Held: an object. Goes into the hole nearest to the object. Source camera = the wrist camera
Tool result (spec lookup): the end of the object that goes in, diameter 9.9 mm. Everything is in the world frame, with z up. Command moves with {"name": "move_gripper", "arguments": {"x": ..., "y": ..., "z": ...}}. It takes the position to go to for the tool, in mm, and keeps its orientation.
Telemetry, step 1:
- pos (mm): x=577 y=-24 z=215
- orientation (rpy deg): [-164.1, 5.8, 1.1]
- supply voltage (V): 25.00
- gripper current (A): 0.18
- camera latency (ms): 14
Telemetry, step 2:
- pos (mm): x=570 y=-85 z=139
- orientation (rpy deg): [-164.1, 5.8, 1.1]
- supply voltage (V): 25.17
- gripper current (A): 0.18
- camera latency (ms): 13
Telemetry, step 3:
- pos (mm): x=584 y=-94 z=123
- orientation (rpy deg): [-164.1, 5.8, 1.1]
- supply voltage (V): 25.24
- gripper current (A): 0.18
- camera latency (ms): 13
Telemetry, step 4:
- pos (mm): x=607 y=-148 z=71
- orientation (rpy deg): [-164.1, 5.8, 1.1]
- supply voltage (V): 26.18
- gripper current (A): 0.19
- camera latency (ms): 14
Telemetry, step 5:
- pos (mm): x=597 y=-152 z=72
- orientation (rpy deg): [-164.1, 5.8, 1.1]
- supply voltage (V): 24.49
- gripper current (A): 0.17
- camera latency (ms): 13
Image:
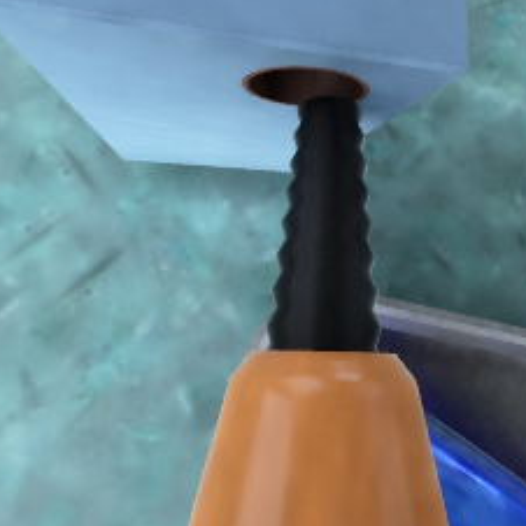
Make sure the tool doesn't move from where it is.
{"name": "move_gripper", "arguments": {"x": 597, "y": -152, "z": 72}}
